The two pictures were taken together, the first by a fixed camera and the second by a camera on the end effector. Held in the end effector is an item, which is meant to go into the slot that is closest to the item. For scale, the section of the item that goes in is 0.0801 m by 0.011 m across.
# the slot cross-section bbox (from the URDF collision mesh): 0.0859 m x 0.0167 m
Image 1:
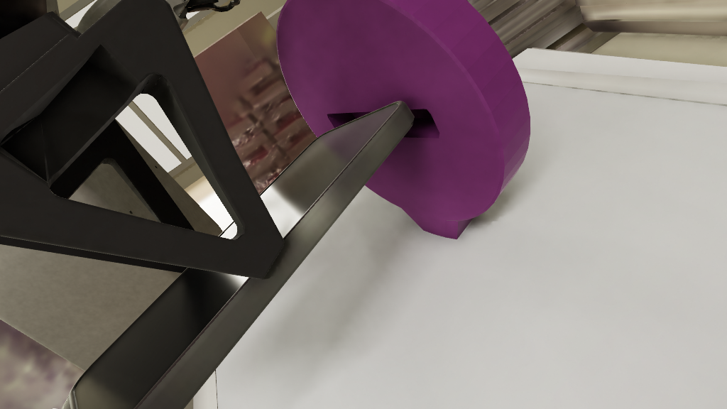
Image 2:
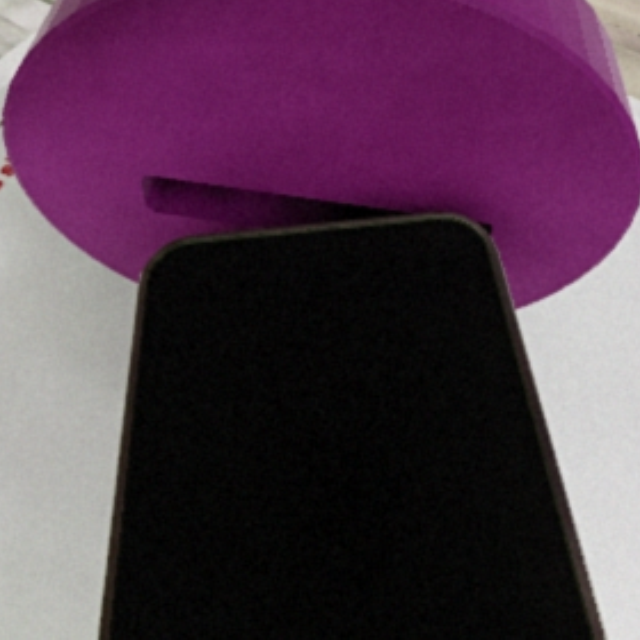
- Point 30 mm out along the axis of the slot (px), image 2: (303, 334)
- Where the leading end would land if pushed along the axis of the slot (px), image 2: (318, 207)
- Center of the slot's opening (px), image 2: (316, 218)
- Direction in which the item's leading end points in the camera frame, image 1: [0.53, -0.68, 0.50]
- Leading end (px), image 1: (364, 124)
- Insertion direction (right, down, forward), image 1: [0.63, -0.69, 0.37]
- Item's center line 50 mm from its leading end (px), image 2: (334, 461)
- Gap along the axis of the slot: 6 mm
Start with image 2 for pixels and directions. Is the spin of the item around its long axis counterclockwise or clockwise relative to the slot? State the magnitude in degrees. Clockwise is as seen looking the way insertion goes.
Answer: Counterclockwise, 10 deg
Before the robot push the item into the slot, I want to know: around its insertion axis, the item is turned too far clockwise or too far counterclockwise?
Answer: Too far counterclockwise
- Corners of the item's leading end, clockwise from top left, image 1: (324, 131), (402, 97), (414, 115), (335, 145)
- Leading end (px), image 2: (316, 230)
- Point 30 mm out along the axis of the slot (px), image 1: (340, 160)
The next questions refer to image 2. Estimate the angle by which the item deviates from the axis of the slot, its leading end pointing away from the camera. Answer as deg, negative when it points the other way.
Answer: 1
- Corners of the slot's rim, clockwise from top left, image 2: (139, 174), (496, 224), (475, 257), (146, 211)
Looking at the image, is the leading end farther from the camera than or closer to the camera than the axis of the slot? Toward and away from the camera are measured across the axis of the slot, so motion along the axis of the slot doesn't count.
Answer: Closer
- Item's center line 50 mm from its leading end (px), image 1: (308, 186)
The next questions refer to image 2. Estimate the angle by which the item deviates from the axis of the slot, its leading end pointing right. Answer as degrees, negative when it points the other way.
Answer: -10
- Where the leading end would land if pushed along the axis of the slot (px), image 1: (372, 117)
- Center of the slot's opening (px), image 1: (376, 124)
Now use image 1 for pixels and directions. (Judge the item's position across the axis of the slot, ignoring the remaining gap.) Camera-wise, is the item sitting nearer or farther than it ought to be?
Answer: nearer
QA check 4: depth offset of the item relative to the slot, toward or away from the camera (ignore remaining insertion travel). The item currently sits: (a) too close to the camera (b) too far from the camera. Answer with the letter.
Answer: a
